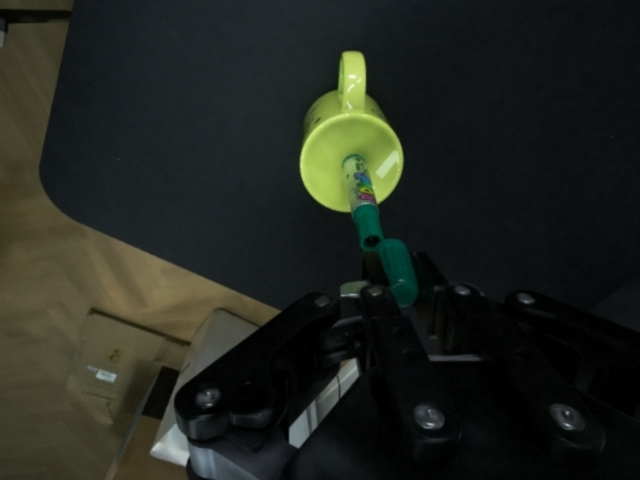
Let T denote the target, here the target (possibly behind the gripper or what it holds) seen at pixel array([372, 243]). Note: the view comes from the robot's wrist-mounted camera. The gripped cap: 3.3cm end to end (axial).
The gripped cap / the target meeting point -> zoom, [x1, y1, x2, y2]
[320, 210, 480, 370]
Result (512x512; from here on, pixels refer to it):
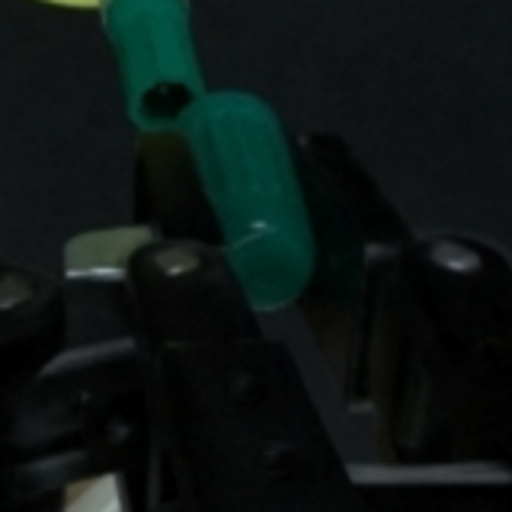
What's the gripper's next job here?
Tilt the gripped cap's rear end 4° away from the viewer, pivoting on its leading end. Move the gripped cap 6.9 mm to the left and 3.0 mm away from the viewer. Then slide it straight on.
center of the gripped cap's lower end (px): (222, 140)
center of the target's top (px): (167, 106)
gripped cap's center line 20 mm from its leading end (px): (244, 215)
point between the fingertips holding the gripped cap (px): (228, 199)
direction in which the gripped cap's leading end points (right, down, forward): [0.02, -0.47, 0.88]
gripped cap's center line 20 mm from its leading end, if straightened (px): (247, 223)
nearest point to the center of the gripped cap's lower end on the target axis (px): (182, 167)
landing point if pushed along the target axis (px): (204, 81)
